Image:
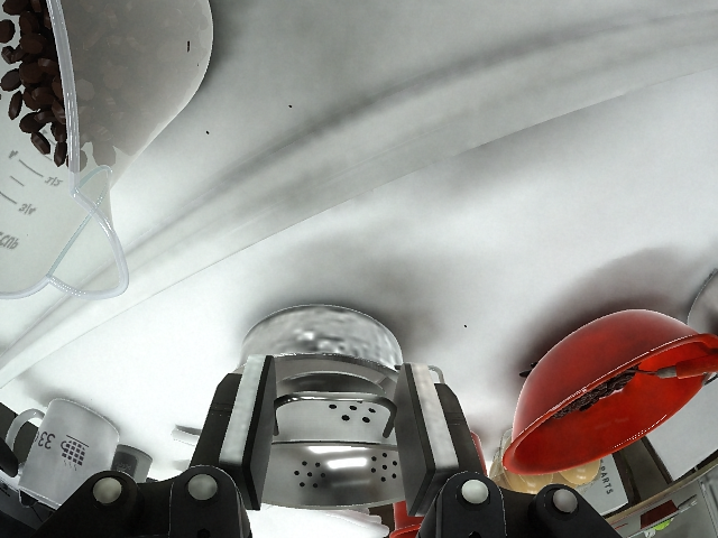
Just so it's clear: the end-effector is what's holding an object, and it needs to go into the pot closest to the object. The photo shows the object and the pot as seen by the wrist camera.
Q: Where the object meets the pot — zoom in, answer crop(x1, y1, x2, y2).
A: crop(190, 150, 570, 530)
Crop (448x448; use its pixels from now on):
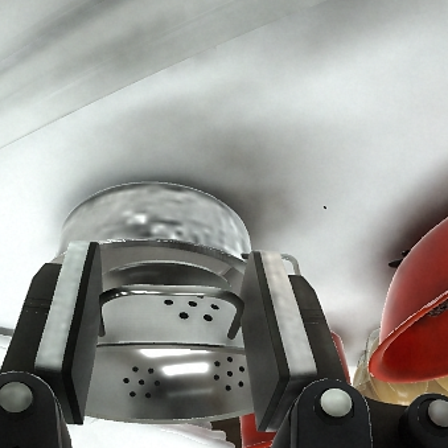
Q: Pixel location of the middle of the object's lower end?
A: [161, 298]
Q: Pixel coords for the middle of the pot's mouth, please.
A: [152, 309]
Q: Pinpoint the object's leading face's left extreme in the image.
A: [90, 295]
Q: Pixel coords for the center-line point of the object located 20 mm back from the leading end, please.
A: [161, 345]
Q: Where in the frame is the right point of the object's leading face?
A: [232, 298]
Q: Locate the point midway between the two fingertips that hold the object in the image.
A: [170, 274]
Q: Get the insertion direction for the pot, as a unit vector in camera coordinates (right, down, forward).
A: [-0.03, -0.63, 0.77]
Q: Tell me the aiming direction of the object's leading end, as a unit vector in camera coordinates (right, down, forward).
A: [-0.05, -0.65, 0.76]
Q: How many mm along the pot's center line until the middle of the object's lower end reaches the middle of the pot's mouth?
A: 3.7 mm
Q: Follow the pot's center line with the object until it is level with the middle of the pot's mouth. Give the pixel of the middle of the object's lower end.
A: [161, 290]
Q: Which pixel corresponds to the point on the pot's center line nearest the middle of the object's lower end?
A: [152, 317]
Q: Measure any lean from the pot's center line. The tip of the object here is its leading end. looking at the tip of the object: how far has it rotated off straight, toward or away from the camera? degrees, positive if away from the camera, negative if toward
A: -2°
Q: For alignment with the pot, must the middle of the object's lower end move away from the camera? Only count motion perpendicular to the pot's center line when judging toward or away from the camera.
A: Yes
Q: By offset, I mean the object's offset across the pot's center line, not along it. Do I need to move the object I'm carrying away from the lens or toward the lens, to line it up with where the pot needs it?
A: I need to move it away from the lens.
